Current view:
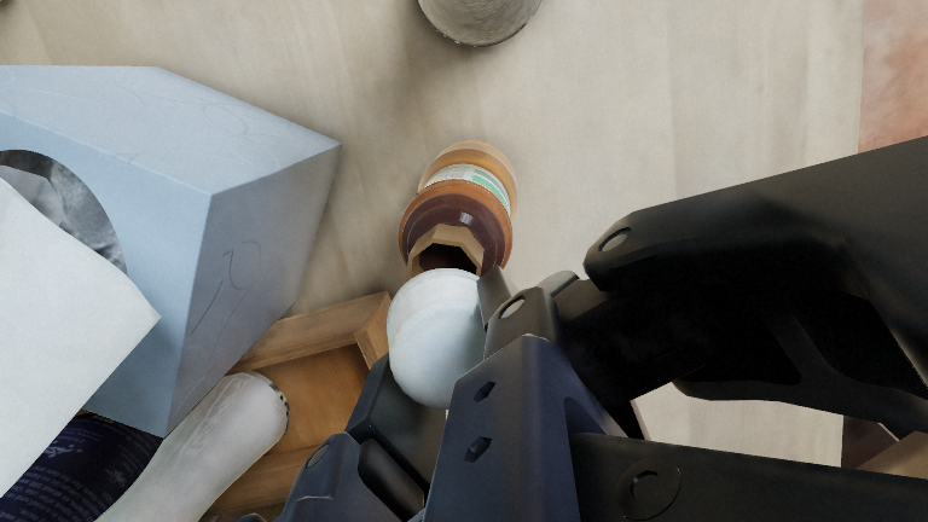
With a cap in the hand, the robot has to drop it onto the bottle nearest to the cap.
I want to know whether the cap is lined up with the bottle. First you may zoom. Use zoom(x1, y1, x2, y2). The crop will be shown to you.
zoom(330, 160, 570, 400)
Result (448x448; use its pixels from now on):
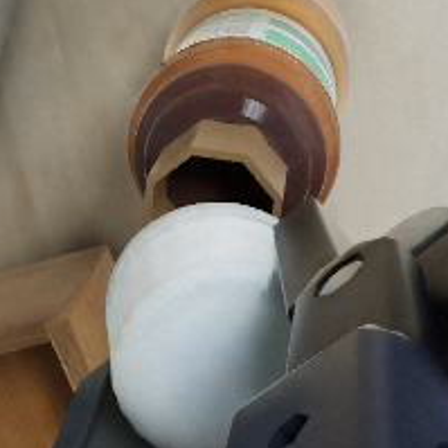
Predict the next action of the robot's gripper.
Tilt the cap's tail end 11° left and 4° away from the camera, pivoting on its leading end. Shift the cap 4 mm left. Then guide it straight on.
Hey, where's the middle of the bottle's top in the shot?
(211, 215)
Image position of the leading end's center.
(215, 303)
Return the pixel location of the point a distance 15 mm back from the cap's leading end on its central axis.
(224, 356)
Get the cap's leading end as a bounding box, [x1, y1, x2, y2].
[106, 201, 320, 397]
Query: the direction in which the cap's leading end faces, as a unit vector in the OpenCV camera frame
[-0.11, -0.32, 0.94]
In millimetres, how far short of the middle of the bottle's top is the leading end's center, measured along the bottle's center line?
29 mm
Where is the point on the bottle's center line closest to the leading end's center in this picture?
(185, 292)
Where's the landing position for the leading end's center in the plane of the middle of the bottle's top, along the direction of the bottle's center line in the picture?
(235, 224)
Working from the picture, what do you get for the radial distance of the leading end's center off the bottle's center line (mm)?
4 mm
